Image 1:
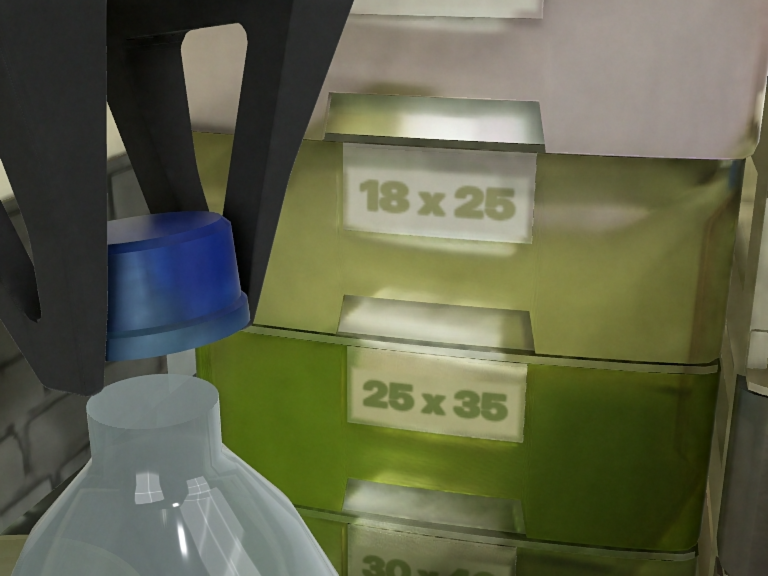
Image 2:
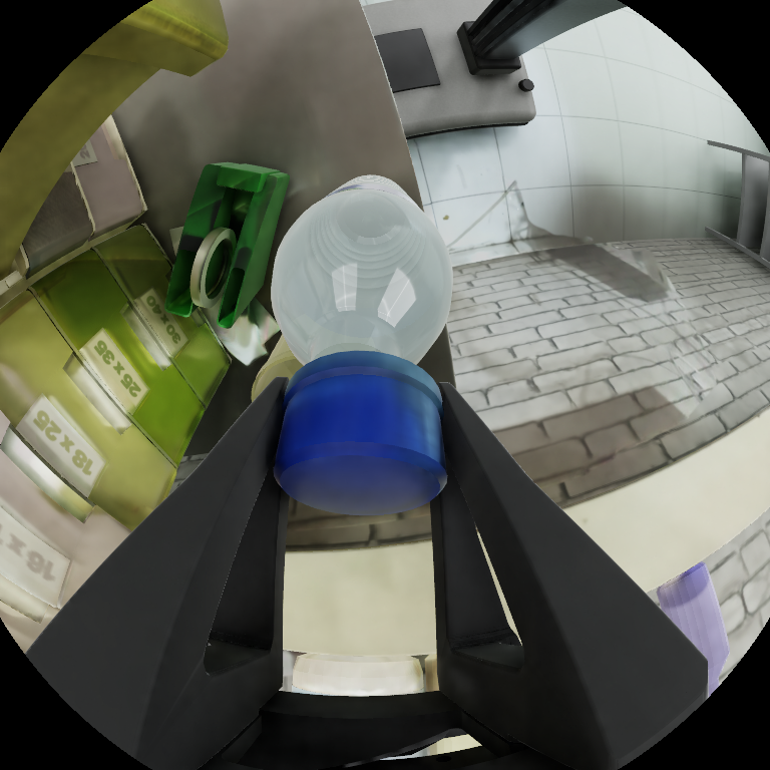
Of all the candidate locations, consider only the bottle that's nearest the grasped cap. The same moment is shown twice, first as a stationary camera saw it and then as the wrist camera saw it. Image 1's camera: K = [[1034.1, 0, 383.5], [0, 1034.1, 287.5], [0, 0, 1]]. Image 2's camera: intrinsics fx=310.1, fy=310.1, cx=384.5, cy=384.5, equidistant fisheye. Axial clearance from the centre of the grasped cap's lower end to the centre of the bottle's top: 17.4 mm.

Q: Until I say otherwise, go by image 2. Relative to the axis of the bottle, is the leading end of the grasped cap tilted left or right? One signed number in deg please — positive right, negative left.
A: +0.1
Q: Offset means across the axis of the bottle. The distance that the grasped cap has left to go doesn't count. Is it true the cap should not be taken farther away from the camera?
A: No
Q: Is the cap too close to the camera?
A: Yes.
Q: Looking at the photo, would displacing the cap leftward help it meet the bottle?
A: Yes
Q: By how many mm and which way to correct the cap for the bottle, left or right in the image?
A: 3 mm left
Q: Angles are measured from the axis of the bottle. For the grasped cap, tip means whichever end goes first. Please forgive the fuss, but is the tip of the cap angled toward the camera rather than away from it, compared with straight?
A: Yes
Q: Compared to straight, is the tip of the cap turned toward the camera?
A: Yes
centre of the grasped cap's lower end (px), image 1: (156, 331)
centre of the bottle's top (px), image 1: (153, 399)
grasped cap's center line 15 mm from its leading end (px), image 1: (143, 253)
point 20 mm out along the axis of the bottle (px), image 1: (145, 305)
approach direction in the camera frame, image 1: [0.00, 0.95, 0.32]
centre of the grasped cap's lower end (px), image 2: (363, 408)
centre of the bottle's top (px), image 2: (352, 381)
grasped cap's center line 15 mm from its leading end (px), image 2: (360, 469)
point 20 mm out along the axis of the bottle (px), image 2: (348, 436)
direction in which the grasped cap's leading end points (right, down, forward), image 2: [-0.01, -0.75, 0.66]
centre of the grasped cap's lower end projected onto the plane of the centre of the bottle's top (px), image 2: (365, 362)
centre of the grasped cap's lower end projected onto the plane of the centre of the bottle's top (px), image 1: (163, 414)
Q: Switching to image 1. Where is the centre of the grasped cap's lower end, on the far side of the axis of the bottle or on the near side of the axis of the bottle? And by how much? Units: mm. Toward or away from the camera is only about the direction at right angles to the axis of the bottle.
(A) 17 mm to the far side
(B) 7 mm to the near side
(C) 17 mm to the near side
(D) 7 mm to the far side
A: B
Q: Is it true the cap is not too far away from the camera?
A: Yes
